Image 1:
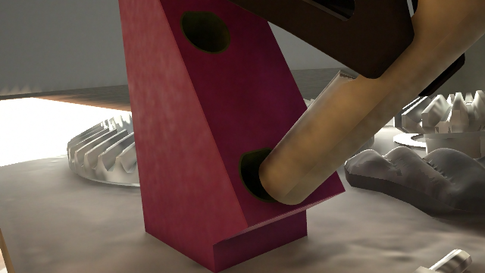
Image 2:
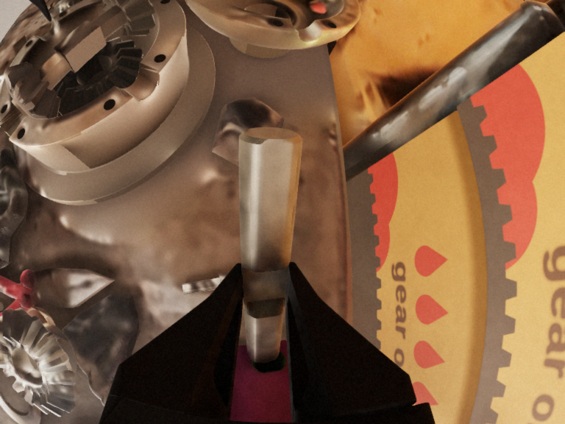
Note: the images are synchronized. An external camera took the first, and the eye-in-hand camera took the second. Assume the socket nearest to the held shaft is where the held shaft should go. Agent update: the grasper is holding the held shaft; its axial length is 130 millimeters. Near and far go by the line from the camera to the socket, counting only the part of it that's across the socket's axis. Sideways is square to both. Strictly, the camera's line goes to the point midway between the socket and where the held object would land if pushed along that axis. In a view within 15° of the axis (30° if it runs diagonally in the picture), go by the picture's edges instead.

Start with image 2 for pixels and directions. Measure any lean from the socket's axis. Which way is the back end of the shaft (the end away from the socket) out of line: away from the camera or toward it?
Toward it
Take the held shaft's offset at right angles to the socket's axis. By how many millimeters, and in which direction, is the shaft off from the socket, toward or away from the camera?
5 mm away from the camera
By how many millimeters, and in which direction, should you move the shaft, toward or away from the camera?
5 mm toward the camera
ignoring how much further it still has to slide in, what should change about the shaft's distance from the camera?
make it closer
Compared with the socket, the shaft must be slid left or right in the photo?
Right
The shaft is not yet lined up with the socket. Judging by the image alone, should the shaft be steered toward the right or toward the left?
Toward the right
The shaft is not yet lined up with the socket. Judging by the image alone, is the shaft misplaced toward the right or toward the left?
Toward the left
